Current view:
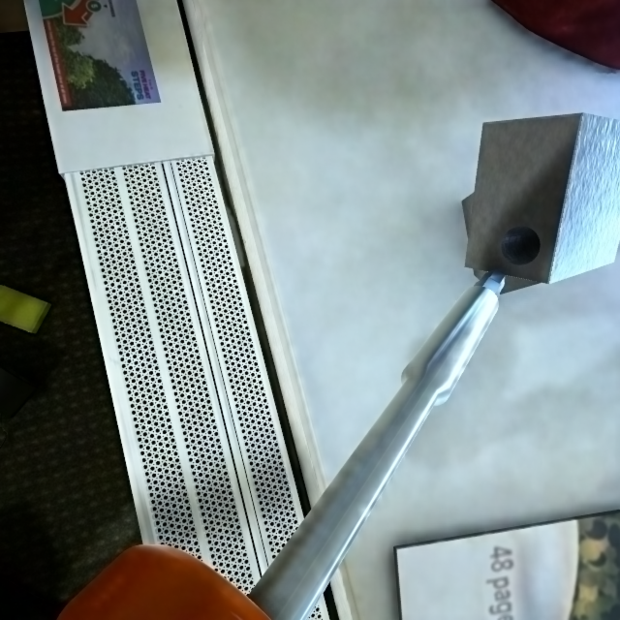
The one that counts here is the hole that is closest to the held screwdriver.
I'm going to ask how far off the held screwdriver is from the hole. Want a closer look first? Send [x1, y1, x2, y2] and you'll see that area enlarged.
[390, 150, 590, 350]
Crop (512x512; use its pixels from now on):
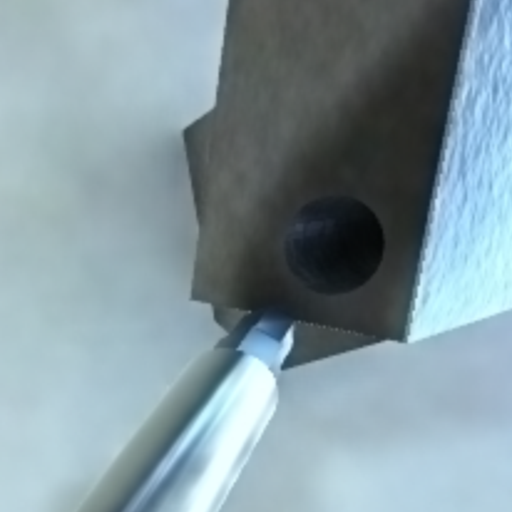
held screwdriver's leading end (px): (278, 315)
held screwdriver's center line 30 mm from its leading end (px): (203, 427)
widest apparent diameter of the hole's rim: 102 px
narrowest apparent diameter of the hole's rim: 98 px
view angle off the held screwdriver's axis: 23°
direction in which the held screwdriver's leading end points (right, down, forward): [0.56, -0.40, 0.72]
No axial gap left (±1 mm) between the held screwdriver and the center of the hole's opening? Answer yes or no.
yes
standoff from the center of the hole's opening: 0 mm
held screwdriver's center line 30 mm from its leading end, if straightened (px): (107, 360)
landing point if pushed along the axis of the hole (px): (279, 314)
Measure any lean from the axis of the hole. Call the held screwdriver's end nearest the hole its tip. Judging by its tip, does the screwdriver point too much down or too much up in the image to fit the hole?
up
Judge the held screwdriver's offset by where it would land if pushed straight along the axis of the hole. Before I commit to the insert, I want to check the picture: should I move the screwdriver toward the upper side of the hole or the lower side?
Move it toward the upper side in the picture.
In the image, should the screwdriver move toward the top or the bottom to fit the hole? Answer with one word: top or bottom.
top
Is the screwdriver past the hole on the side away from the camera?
Yes
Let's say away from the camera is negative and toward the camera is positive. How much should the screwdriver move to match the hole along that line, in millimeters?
+7 mm
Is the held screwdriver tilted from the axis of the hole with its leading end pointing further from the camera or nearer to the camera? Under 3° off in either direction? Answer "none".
further
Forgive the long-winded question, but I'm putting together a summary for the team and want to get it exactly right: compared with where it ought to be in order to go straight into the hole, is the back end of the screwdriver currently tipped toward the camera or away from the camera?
Toward
